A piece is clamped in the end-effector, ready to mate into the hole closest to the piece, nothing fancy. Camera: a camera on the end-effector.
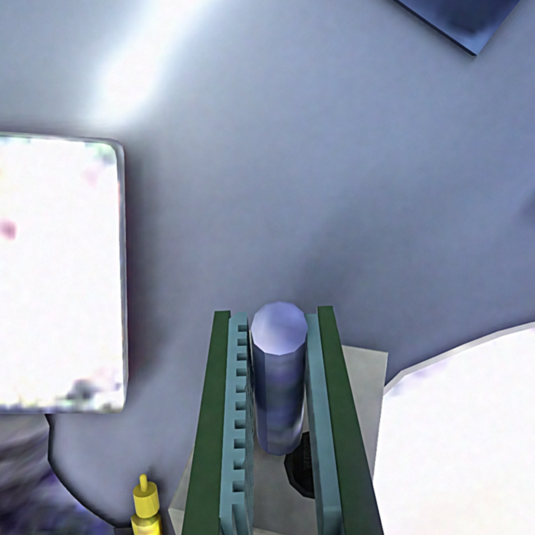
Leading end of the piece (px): (279, 435)
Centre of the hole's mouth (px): (319, 462)
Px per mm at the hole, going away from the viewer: 3.3
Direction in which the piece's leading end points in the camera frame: [0.01, 0.75, 0.67]
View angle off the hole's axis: 30.1°
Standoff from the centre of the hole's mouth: 14.4 mm
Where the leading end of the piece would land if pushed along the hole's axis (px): (281, 464)
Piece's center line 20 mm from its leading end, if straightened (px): (277, 389)
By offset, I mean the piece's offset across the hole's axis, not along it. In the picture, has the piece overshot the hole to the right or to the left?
It has overshot to the left.
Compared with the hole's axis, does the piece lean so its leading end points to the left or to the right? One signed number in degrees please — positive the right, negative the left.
-1.2
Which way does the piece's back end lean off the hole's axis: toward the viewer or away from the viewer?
Toward
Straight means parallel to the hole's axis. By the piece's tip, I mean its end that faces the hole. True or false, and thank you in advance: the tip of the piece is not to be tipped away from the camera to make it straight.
True
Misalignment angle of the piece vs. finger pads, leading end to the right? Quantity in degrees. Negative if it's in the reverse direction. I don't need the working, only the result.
-1.3
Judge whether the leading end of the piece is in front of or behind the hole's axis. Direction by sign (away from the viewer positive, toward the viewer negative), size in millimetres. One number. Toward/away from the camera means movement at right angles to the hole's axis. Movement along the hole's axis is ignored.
-0.5
